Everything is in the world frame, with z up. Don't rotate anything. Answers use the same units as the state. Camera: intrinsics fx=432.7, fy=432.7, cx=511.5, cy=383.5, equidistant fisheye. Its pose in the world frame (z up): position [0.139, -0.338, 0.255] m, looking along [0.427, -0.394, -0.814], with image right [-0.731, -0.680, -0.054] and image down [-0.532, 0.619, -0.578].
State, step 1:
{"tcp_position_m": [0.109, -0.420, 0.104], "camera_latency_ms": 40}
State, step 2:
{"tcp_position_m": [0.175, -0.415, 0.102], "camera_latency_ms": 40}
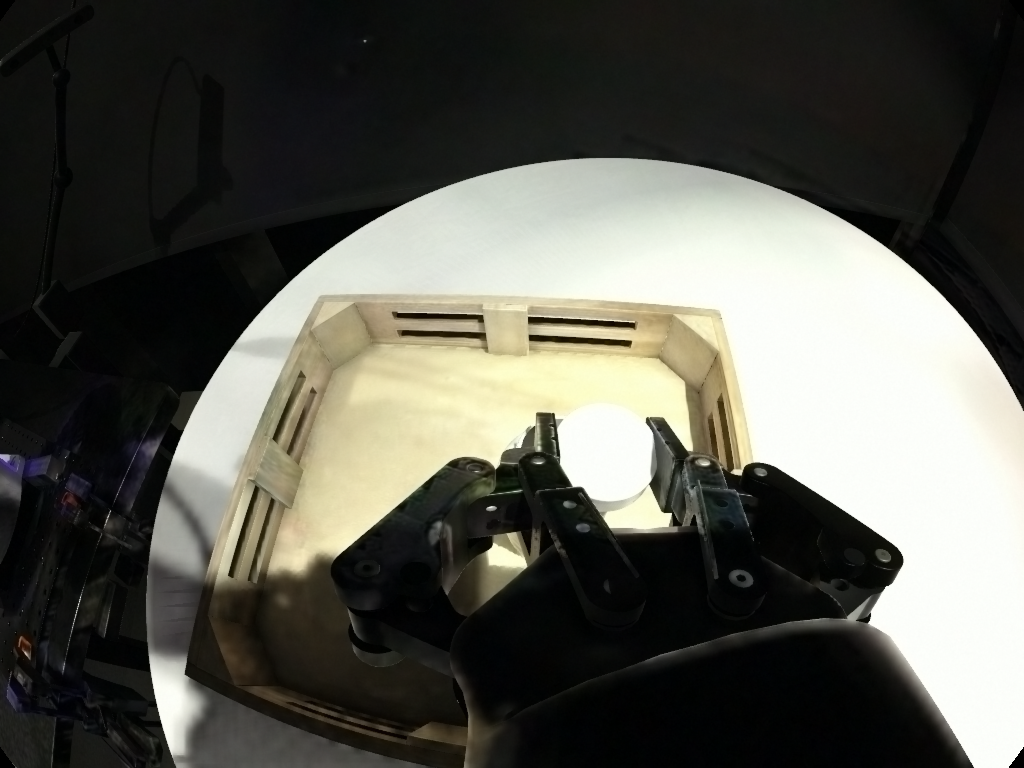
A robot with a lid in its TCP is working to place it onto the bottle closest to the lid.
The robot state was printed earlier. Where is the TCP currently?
[0.175, -0.415, 0.102]
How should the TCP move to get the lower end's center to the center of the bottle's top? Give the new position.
[0.192, -0.411, 0.095]
